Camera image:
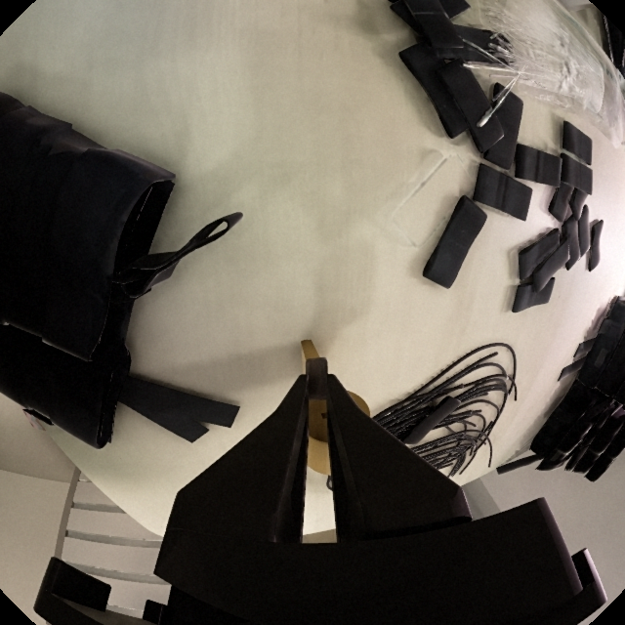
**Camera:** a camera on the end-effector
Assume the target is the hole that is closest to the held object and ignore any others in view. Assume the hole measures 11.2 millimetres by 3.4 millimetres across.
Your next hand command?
Tilt the held object's rear end 7 degrees toward the viewer, pivoting on its leading end. Turn it 12 degrees anticlockwise, as seen from its rear end. Shift the held object 0.7 cm to the right and 0.2 cm away from the viewer. Then slide it straight in.

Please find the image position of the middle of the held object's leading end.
(317, 399)

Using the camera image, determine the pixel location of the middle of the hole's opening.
(334, 413)

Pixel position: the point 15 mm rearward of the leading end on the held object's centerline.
(316, 369)

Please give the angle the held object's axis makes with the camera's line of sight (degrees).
50 degrees

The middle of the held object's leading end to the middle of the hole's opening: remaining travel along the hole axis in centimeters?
1.2 cm

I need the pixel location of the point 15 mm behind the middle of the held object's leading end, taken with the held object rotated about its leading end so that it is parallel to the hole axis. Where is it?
(316, 372)

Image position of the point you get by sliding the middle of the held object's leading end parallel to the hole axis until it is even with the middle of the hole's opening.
(318, 417)

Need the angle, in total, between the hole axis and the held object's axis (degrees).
7 degrees
